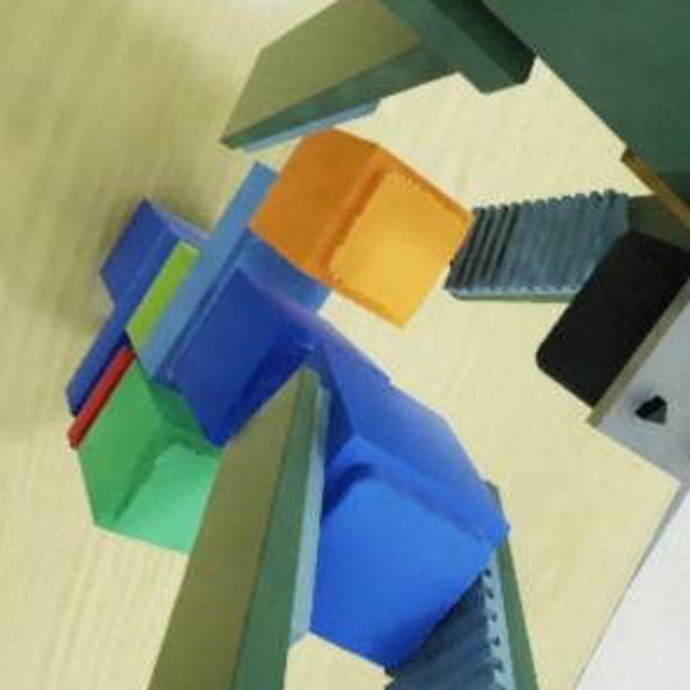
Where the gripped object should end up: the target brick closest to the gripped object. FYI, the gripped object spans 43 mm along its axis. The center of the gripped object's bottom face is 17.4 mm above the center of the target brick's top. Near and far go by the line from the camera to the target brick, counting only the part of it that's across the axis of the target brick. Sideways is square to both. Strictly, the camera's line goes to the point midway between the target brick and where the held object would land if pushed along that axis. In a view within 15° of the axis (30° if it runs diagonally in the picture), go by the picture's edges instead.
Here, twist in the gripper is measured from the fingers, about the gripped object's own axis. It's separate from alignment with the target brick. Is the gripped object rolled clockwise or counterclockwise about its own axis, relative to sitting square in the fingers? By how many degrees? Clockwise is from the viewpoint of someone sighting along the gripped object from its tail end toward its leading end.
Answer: 0°

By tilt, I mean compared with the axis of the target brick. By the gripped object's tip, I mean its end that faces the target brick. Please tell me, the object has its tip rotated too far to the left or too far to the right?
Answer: Too far to the right.

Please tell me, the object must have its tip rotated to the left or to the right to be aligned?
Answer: To the left.

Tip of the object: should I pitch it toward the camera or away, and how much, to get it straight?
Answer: Toward, 10°

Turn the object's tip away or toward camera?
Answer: toward

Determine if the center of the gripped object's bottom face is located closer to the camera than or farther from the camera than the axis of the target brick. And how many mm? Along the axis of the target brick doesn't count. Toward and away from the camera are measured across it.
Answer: 4.0 mm closer

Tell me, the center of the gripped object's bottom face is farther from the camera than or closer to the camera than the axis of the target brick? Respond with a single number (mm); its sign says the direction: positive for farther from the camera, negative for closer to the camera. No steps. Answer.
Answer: -4.0
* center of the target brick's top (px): (311, 418)
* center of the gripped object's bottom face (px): (337, 441)
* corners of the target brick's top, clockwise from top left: (297, 342), (387, 391), (323, 487), (228, 447)
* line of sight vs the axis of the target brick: 36°
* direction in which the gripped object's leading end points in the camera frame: [-0.18, -0.34, 0.92]
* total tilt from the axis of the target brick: 15°
